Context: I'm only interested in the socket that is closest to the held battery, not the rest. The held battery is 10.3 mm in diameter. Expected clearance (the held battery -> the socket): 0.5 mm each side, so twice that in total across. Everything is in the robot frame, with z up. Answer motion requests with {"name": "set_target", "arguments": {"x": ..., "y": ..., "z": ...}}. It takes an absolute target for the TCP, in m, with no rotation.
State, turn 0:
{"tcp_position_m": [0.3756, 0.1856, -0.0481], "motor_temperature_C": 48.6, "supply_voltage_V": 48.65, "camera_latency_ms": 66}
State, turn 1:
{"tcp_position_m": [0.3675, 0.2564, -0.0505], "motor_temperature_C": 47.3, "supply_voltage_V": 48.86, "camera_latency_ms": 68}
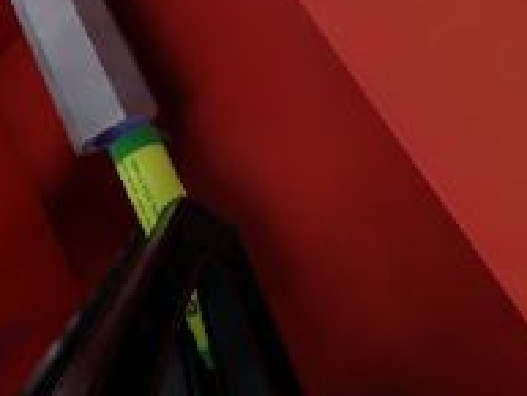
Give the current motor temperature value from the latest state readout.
47.3 C
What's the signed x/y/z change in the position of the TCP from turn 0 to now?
[-0.0081, 0.0708, -0.0024]
